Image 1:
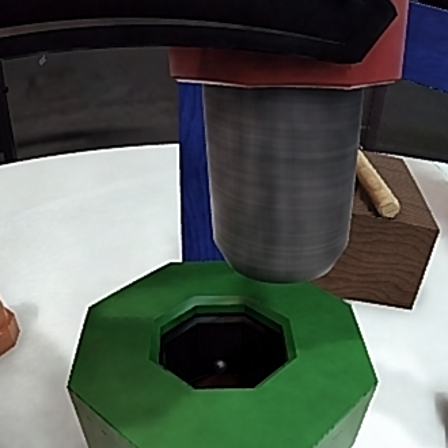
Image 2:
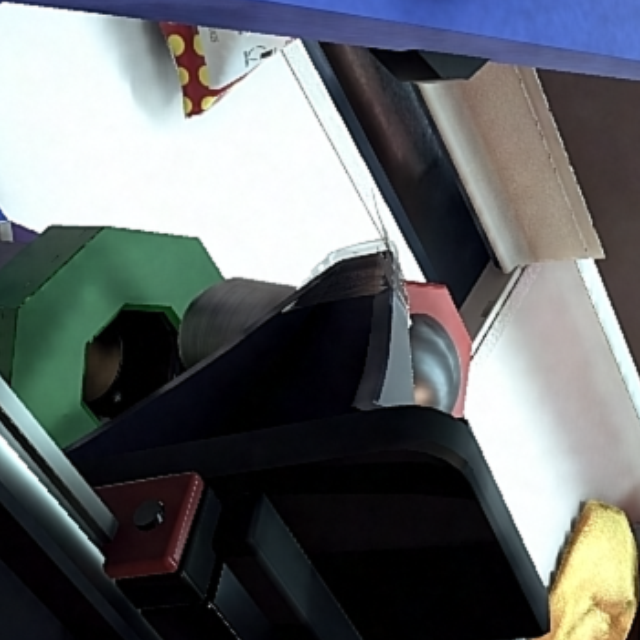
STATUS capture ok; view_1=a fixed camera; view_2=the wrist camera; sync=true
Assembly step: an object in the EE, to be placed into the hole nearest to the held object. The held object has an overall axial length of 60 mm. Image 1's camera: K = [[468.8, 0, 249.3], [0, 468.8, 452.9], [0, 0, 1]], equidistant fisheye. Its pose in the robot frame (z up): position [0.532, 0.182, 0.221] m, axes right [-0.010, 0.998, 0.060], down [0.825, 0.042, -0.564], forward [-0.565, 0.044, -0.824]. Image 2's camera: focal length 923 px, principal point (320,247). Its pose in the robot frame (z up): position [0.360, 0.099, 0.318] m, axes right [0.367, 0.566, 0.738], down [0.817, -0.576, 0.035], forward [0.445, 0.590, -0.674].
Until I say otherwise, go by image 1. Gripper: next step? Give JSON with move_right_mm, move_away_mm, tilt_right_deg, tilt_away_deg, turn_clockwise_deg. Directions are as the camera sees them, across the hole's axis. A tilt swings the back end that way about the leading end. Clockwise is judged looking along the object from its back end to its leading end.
{"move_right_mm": -10.3, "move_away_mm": -4.9, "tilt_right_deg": 5, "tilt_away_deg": 0, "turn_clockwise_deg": 0}
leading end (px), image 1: (280,255)
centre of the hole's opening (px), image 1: (222,337)
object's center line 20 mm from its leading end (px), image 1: (282,158)
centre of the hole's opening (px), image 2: (141,372)
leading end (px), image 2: (218,333)
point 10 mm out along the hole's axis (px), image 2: (170,378)
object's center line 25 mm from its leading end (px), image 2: (299,353)
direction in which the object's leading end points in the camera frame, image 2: [-0.69, -0.08, 0.72]
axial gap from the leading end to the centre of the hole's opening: 18.3 mm
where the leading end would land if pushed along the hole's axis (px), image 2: (164,325)
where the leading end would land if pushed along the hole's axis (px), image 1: (271,326)
